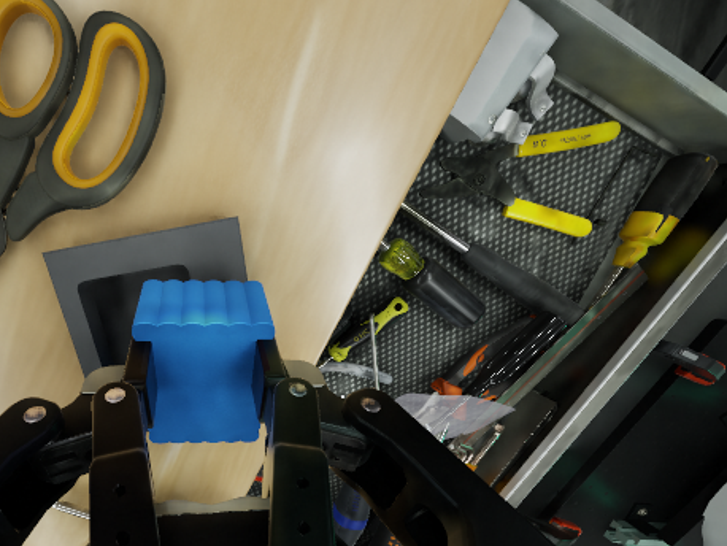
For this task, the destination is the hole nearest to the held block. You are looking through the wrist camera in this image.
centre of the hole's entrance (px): (150,344)
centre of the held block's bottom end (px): (204,345)
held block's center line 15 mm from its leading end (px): (205,368)
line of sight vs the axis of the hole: 20°
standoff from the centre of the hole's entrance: 13 mm
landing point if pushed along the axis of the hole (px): (204,336)
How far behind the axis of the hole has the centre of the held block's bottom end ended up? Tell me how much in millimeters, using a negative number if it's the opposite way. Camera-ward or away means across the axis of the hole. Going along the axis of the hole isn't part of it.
-11
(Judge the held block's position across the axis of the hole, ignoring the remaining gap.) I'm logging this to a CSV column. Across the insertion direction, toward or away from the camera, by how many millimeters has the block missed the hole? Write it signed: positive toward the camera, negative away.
11
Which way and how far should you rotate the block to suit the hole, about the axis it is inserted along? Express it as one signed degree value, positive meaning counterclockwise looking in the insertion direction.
+11°
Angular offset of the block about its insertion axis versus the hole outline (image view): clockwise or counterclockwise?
clockwise
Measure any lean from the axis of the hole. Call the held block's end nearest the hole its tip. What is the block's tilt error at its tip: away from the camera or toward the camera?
The tip is off by 20° toward the camera.
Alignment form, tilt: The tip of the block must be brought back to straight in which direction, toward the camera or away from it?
The tip must be brought back 20° away from the camera.
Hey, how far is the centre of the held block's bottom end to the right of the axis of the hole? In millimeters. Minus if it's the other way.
23
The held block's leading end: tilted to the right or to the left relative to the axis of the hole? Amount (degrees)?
left, 8°
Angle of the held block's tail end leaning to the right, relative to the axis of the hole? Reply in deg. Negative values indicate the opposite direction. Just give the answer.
8
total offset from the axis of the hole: 26 mm
